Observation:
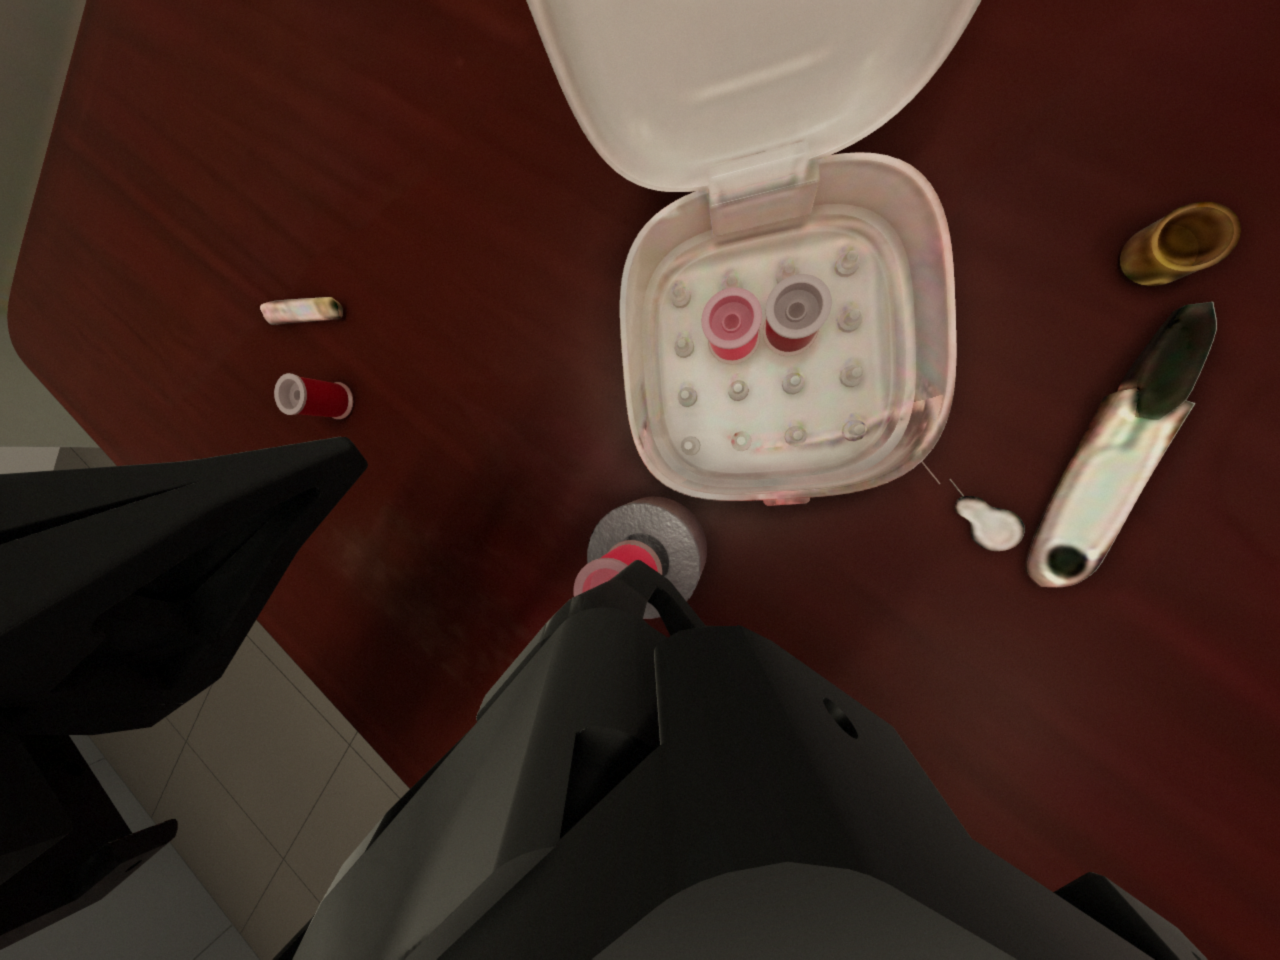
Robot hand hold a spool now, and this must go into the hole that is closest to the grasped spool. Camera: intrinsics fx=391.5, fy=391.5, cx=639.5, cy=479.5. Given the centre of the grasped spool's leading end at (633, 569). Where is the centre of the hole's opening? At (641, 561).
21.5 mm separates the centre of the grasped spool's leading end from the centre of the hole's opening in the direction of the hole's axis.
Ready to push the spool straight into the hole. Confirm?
Not yet. Move the spool 3 mm to the left and 3 mm toward the bottom of the picture. Then guide it straight in.
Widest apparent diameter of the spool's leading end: 62 px
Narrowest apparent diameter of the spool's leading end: 56 px
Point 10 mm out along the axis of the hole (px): (634, 567)
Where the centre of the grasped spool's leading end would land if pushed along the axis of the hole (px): (647, 555)
